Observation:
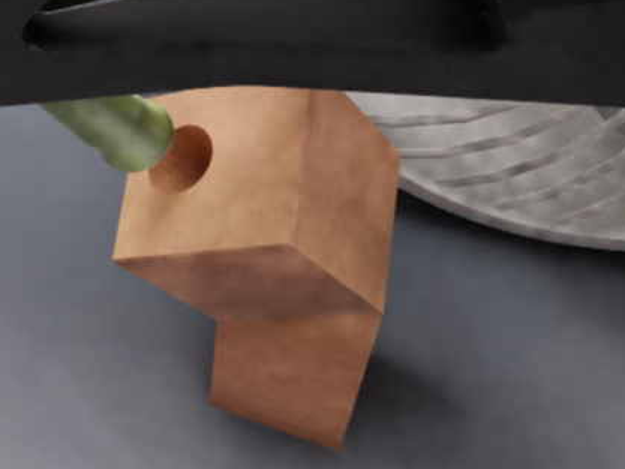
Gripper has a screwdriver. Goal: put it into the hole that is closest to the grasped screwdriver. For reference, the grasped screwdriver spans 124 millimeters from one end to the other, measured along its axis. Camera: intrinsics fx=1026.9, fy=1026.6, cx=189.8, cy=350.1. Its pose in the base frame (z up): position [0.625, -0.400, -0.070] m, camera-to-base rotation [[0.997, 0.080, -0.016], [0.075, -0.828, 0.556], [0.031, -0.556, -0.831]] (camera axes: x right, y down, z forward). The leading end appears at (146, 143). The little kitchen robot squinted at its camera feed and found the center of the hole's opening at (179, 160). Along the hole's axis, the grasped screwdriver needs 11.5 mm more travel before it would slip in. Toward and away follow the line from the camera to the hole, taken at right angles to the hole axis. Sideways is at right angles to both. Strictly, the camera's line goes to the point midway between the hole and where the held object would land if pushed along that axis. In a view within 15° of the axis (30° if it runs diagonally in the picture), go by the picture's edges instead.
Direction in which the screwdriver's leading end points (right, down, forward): [0.54, 0.28, 0.80]
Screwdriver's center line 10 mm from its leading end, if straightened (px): (101, 110)
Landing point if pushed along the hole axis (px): (192, 176)
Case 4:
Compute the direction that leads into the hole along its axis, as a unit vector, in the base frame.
[0.57, 0.24, -0.78]
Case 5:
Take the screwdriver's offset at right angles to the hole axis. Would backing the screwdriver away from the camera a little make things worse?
No
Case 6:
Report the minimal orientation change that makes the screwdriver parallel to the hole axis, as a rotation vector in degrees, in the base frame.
[-1, -2, -1]
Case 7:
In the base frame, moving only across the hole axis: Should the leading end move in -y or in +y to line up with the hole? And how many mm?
+y, 3.6 mm
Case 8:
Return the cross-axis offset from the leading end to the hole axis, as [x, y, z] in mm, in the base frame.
[-2.2, 3.6, -0.5]
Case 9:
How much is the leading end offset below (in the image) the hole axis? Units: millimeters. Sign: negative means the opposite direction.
0.9
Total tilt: 2°
